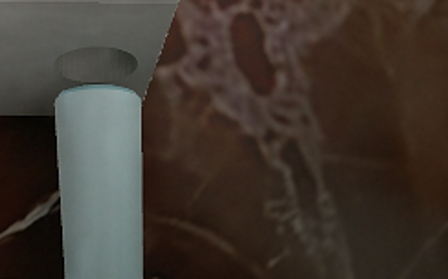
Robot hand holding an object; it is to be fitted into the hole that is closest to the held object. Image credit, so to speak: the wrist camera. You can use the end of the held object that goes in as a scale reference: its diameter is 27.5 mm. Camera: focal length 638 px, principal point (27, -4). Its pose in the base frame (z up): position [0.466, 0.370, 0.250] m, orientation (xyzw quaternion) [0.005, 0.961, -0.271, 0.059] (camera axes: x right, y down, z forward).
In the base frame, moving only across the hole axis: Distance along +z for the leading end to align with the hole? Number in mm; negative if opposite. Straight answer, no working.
-6.0

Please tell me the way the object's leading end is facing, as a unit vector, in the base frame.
[0.00, -1.00, 0.10]

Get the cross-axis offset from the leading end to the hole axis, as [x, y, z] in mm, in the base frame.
[0.3, 0.0, -6.0]

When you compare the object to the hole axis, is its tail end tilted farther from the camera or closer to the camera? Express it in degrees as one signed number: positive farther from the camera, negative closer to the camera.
+6

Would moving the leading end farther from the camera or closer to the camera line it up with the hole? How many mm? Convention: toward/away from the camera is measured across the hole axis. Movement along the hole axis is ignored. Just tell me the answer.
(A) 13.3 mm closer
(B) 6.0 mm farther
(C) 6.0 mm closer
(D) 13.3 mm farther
B

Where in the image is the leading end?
(97, 92)

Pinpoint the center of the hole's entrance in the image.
(95, 65)

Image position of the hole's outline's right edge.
(138, 64)

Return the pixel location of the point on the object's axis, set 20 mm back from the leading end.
(99, 155)

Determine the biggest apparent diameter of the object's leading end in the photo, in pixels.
79

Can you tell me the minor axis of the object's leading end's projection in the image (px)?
24

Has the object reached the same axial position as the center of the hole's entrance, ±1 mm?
no

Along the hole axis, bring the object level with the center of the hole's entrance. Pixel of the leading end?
(95, 57)

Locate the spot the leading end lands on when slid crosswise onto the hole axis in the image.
(96, 99)
